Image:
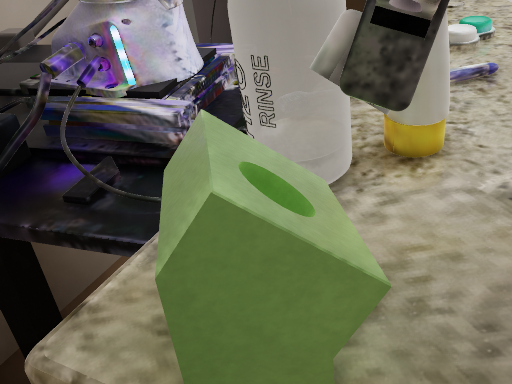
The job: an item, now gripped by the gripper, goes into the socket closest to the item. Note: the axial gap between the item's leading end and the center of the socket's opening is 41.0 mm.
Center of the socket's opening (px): (277, 188)
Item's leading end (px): (348, 91)
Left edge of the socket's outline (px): (239, 162)
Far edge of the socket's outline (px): (283, 179)
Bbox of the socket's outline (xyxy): [238, 161, 315, 217]
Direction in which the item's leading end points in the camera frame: [-0.50, 0.83, 0.24]
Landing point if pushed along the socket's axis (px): (281, 188)
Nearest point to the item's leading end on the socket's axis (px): (344, 89)
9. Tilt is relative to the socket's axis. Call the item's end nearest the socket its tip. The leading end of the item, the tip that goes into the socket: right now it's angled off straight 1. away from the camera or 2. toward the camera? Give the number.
2
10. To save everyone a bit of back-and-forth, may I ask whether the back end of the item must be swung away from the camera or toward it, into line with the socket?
Toward
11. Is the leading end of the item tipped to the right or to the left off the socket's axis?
Right
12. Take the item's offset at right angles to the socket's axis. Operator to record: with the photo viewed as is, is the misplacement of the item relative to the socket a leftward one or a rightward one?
Rightward
